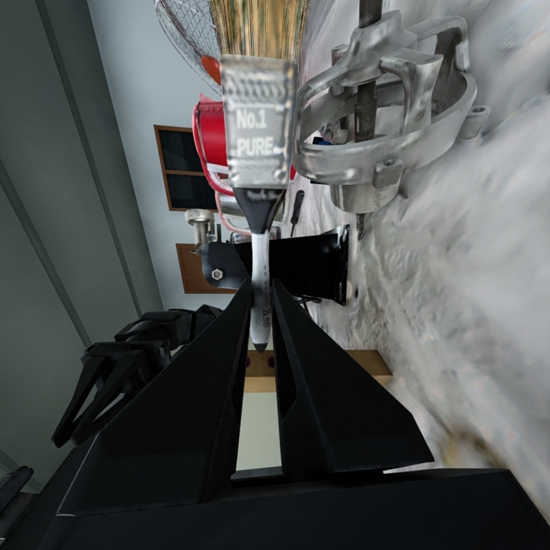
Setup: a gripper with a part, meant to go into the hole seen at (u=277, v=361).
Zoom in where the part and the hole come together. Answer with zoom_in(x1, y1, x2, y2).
zoom_in(200, 280, 300, 380)
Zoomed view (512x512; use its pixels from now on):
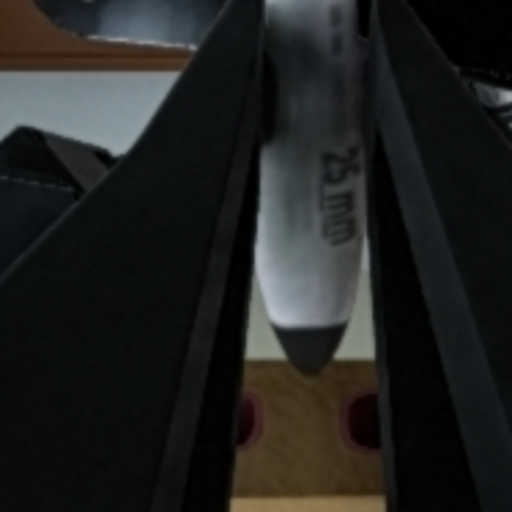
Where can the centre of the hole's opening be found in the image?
[393, 419]
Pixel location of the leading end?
[311, 366]
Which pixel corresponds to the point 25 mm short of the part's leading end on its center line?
[306, 247]
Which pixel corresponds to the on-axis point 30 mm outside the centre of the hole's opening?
[408, 282]
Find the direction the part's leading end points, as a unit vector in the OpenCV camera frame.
[-0.02, 0.86, 0.51]
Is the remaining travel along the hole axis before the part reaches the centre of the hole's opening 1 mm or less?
No
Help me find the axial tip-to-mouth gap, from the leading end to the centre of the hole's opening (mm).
7.3
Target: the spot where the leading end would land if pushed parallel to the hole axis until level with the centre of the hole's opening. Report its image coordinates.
[310, 397]
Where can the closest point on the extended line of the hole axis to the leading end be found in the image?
[396, 389]
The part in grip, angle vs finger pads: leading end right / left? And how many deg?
3 deg right
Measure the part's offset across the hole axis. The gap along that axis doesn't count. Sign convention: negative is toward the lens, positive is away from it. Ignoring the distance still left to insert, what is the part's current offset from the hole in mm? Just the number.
2.8
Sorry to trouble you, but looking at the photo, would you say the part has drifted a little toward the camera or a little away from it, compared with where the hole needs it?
away
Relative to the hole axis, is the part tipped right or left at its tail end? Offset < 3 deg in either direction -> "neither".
neither
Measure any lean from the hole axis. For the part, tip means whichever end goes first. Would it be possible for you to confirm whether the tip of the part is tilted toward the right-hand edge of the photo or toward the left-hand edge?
It is tilted toward the right-hand edge.
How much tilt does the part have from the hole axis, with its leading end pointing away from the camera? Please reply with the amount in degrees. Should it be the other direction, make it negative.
0
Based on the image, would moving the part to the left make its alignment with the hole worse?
Yes
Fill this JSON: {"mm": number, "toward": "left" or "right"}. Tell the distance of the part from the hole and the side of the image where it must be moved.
{"mm": 12.7, "toward": "right"}
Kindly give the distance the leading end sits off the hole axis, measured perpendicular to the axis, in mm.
13.0
